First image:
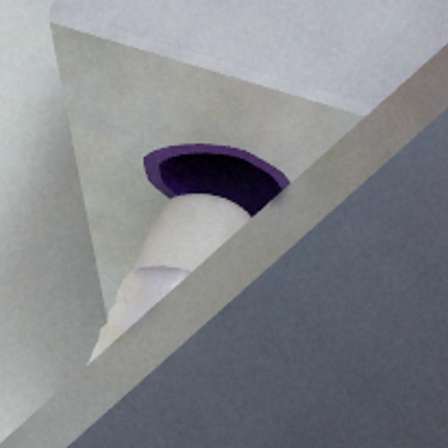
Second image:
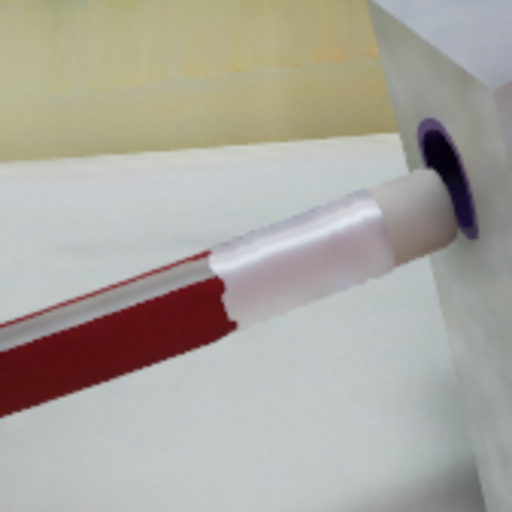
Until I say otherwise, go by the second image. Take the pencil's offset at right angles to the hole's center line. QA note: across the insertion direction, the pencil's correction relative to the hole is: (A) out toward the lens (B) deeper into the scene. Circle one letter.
A
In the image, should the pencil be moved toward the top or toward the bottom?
Top
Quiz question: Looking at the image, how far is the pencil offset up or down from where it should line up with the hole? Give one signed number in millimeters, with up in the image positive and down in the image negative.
-1.7 mm
